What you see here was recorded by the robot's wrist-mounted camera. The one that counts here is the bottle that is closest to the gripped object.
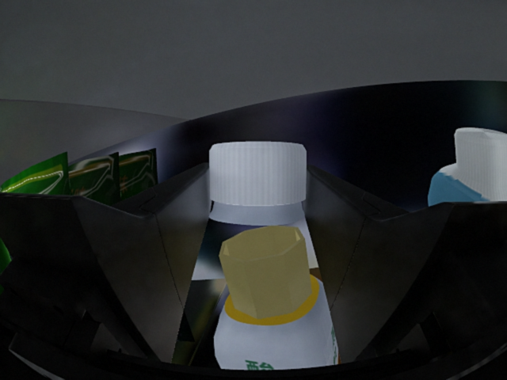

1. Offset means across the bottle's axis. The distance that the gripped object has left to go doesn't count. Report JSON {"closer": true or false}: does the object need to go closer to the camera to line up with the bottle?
{"closer": true}

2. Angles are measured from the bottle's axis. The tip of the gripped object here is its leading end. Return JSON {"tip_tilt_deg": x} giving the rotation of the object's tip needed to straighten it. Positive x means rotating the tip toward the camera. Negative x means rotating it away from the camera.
{"tip_tilt_deg": -4}

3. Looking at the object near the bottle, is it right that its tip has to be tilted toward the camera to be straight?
No

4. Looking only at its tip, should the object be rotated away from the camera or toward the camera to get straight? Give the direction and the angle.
Away from the camera, 4°

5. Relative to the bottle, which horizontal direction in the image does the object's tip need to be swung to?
Right

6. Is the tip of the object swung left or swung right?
It's swung left.

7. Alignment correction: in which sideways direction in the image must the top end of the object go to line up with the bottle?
Left
